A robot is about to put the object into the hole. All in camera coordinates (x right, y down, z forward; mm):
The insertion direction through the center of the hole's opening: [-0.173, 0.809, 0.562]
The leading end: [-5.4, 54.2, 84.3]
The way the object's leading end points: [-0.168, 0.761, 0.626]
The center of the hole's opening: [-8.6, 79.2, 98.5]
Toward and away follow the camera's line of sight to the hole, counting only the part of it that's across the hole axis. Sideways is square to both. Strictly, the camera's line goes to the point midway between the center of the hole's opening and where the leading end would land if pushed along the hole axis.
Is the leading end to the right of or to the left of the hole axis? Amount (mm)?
3 mm left
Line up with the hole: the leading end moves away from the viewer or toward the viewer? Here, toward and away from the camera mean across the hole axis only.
Toward
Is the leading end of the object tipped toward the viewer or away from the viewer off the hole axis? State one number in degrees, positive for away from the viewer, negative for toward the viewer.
+4
